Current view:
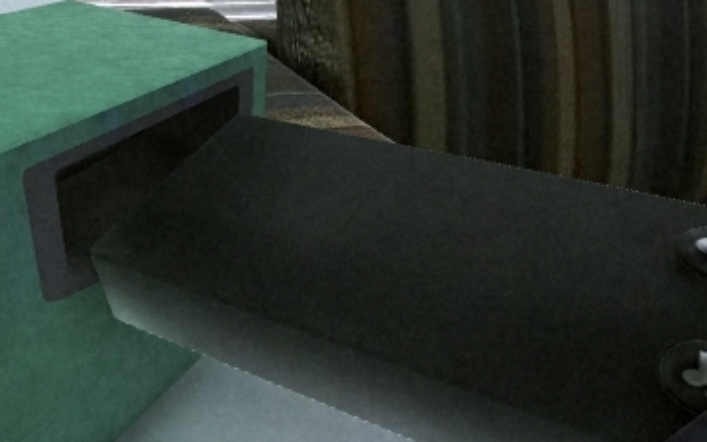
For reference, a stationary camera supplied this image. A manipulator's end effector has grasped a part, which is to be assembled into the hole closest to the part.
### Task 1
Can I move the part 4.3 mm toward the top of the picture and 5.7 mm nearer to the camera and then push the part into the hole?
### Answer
No. Swing the part's tail end 3 degrees toward the bottom of the picture, pivoting on its leading end. Turn it 11 degrees clockwise, as seen from its tail end. Then make that move, and guide it straight in.
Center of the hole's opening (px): (163, 175)
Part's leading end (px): (179, 211)
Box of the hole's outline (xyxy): [53, 84, 239, 289]
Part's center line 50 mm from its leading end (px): (504, 308)
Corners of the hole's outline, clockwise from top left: (53, 171), (239, 84), (236, 178), (70, 289)
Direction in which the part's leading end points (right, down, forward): [-0.86, -0.26, 0.43]
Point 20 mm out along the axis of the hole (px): (279, 214)
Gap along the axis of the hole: 1.0 mm
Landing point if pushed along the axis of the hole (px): (174, 209)
